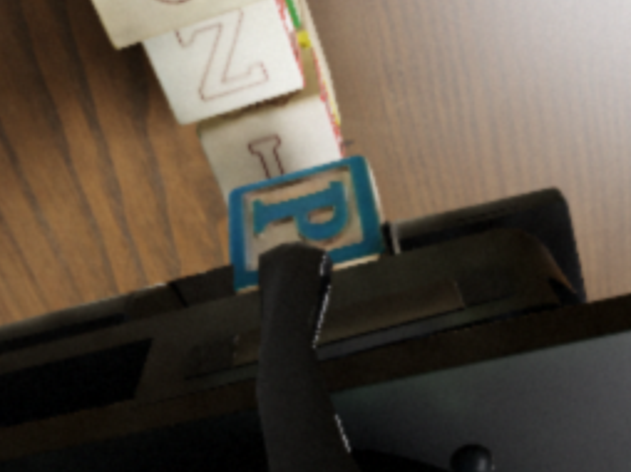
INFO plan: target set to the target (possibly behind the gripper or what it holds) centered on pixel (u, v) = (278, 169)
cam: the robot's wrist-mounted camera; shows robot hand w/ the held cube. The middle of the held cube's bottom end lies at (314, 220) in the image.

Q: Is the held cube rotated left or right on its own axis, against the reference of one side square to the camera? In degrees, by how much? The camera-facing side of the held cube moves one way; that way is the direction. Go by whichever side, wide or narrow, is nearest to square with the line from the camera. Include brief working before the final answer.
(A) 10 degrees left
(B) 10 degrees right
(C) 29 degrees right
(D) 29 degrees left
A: Across its leading end, its midline runs from (249, 238) to (380, 203)
Square to the camera, that would run from (247, 230) to (381, 211)
So it's rolled about 10° left
So: A
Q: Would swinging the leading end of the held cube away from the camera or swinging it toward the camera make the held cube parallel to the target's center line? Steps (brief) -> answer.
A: Leading end at (314, 220)
10 mm back along its center line: (318, 253)
If it were straight, that would be at (318, 248)
The difference has a component of 5.4 px away from the camera
At about 3.91 px/mm, that's 5.4 / 3.91 = 1.4 mm
Its tail end leans asin(1.4 / 10) = 8° that way, so its leading end points toward the camera
So: Away
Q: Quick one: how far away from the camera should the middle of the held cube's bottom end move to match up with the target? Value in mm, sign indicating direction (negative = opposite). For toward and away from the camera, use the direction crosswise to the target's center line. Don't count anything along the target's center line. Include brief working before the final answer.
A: Leading end at (314, 220), target at (278, 169)
Gap along the axis ≈ 19.7 mm
Pushed straight on, it lands at (307, 173)
Its miss has a component of 7.1 px away from the camera
Scale that way ≈ 3.65 px/mm
Offset = 7.1 / 3.65 = 1.9 mm
So: -1.9
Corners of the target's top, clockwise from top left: (195, 135), (323, 98), (356, 201), (236, 234)
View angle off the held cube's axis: 43 degrees
